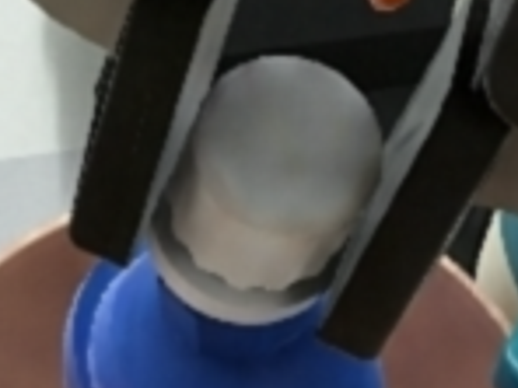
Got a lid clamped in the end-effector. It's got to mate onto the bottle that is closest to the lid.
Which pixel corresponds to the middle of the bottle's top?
(235, 257)

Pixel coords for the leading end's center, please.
(248, 224)

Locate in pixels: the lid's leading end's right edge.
(348, 230)

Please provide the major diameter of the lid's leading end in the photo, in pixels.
206 px

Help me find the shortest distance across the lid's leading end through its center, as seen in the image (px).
191 px

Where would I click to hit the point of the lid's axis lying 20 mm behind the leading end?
(283, 159)

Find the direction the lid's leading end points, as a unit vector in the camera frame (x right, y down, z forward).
[-0.26, 0.34, 0.90]

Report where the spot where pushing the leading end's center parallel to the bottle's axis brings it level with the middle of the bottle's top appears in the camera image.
(247, 262)

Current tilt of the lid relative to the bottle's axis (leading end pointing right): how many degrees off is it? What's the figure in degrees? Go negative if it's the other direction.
-10.0

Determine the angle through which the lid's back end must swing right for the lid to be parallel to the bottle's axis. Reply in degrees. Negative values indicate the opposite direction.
-10.0

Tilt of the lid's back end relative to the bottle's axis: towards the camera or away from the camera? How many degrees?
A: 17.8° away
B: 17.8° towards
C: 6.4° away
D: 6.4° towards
B

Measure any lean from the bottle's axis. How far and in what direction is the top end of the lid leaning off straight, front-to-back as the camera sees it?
17.8° toward the camera

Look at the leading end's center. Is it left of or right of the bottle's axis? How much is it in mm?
Right, 1 mm

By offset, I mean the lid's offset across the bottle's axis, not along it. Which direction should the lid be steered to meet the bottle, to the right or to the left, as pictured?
It should be steered to the left.
